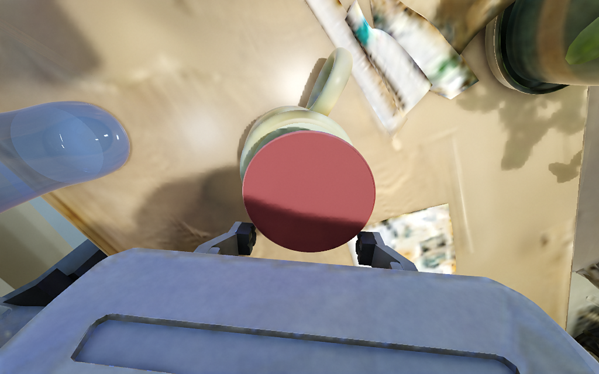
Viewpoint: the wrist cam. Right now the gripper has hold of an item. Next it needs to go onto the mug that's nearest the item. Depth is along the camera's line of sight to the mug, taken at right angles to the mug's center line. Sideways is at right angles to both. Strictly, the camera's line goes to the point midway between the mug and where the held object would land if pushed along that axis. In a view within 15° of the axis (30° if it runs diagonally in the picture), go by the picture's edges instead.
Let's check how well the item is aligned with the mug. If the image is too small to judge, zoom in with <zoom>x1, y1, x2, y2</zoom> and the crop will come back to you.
<zoom>190, 90, 430, 330</zoom>
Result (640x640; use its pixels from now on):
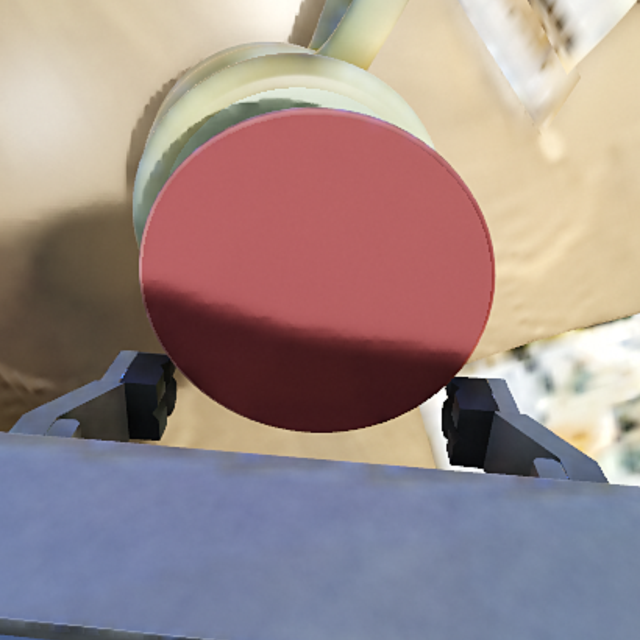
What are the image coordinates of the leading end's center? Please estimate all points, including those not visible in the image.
(313, 284)
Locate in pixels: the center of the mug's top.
(295, 223)
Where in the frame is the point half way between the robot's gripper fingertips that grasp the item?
(308, 382)
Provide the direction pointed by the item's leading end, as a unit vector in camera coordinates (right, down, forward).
[0.08, -0.38, 0.92]
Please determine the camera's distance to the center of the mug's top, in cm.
18.1 cm
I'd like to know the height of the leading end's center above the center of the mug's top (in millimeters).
35.6 mm
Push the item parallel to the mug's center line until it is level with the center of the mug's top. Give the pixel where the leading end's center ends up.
(295, 236)
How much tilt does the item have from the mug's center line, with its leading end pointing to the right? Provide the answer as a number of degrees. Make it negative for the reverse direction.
+11
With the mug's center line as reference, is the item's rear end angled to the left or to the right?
Left
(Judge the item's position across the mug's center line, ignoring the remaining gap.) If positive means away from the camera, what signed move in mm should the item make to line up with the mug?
-4.0 mm
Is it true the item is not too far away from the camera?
No
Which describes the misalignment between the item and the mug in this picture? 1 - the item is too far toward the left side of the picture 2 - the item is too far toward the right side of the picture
1
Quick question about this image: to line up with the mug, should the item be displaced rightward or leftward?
It should be displaced rightward.
